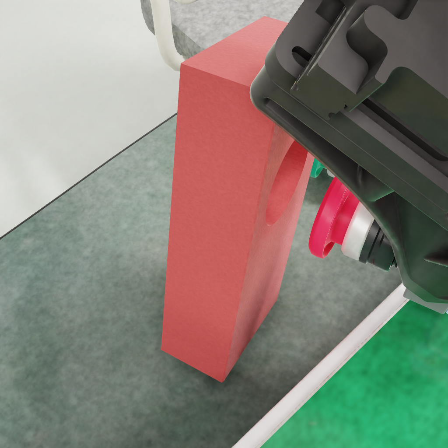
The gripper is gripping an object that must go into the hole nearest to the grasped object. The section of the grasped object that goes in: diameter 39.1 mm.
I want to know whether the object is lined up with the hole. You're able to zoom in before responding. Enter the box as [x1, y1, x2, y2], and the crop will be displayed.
[220, 110, 410, 300]
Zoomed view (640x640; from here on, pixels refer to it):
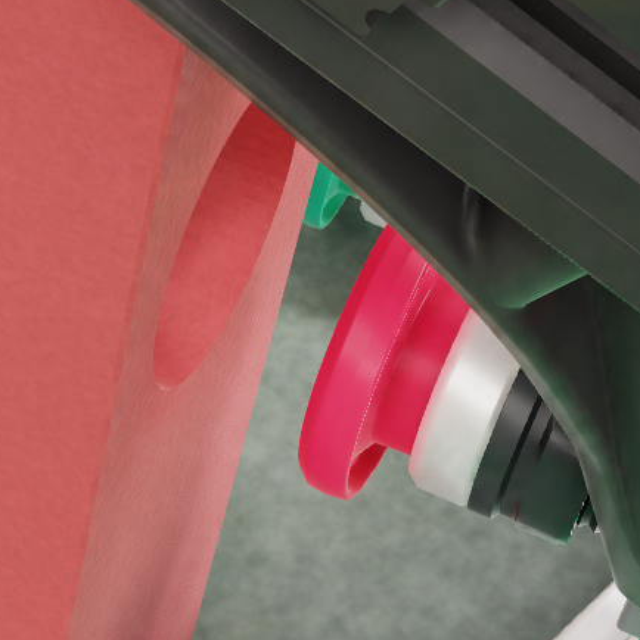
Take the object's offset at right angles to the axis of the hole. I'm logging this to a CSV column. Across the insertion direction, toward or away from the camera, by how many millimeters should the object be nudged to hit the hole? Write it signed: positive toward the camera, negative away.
3.4
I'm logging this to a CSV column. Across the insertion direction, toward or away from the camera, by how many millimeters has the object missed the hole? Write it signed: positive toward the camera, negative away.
-3.4
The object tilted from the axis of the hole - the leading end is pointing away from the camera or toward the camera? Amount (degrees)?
1 degree away
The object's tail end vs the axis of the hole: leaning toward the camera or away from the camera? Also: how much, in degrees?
1 degree toward
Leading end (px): (350, 324)
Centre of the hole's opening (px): (229, 233)
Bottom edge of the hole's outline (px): (166, 389)
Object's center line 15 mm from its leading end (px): (471, 373)
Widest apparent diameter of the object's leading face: 301 px
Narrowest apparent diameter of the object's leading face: 49 px
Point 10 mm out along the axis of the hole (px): (307, 263)
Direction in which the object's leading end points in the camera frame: [-0.87, -0.39, 0.31]
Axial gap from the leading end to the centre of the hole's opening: 16.8 mm
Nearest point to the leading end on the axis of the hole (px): (361, 285)
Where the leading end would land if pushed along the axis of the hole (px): (220, 272)
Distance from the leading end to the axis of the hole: 5.8 mm
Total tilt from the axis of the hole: 1 degree
